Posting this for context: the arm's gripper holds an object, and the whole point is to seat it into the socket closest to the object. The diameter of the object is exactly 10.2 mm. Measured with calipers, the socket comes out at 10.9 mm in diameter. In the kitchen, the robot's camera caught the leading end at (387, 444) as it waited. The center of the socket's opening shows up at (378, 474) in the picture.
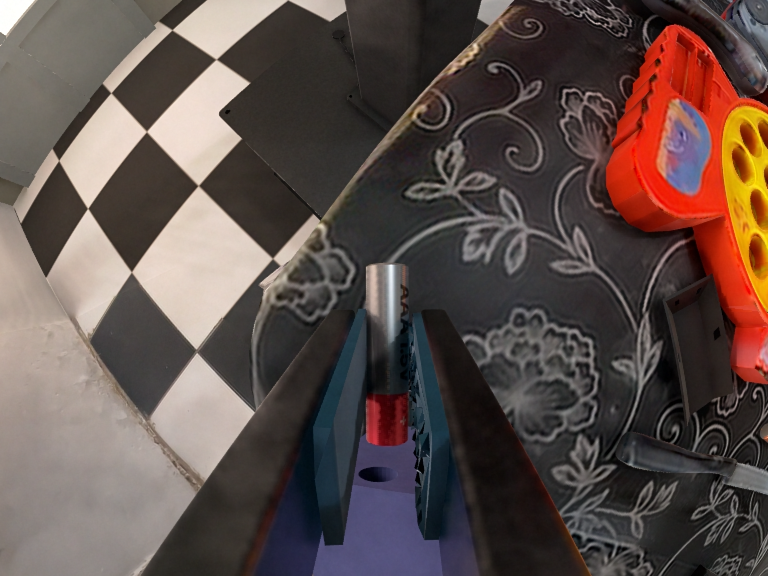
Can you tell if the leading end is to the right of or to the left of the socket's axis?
Right
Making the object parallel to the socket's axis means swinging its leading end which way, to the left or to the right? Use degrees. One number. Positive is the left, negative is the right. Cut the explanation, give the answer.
+1
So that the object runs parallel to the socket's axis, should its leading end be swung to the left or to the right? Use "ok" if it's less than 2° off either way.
ok
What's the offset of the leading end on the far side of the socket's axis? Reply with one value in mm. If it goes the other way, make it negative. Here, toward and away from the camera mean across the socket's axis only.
-9.0
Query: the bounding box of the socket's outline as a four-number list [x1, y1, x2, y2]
[358, 466, 397, 482]
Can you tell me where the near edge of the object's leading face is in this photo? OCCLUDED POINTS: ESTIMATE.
(387, 451)
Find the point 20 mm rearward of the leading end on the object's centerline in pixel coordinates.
(387, 365)
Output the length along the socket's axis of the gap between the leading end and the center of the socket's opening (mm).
12.3 mm
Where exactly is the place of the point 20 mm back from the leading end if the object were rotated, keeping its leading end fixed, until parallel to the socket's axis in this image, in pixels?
(388, 365)
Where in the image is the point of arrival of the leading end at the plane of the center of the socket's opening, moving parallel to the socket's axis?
(386, 488)
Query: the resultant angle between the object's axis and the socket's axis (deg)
1°
